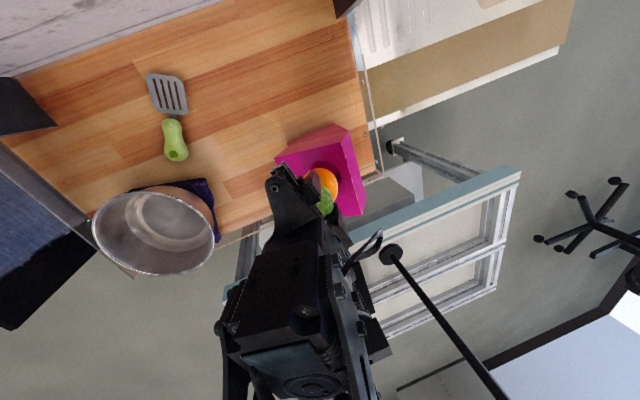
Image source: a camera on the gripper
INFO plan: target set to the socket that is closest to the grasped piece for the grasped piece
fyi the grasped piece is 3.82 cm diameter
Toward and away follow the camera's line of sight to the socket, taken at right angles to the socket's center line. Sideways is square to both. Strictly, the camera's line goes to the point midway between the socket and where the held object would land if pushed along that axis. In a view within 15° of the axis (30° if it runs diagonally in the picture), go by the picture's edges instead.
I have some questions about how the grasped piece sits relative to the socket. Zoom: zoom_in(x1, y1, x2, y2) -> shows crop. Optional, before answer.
zoom_in(270, 130, 370, 230)
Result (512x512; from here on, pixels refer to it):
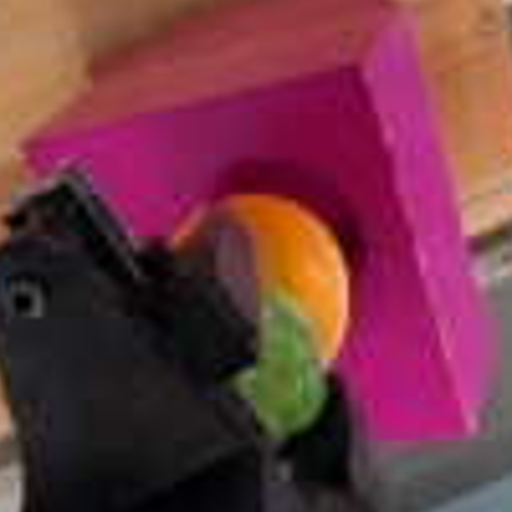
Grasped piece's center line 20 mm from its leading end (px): [250, 323]
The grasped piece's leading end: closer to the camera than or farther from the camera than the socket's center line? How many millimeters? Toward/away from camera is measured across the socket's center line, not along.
0.5 mm farther
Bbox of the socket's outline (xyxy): [194, 158, 365, 318]
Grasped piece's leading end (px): [255, 277]
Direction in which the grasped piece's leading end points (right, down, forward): [0.05, -0.50, 0.86]
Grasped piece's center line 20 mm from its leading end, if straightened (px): [224, 329]
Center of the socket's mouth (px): [278, 242]
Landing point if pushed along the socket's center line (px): [276, 242]
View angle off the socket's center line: 33°
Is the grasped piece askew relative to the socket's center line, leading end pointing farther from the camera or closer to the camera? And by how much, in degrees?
12° farther
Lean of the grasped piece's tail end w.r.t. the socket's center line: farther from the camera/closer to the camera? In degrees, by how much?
12° closer
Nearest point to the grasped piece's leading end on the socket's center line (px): [258, 276]
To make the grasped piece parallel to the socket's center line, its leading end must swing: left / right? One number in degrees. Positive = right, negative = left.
11
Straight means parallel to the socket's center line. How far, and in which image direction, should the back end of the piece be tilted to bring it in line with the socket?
11° to the left
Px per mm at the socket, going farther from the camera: 3.9
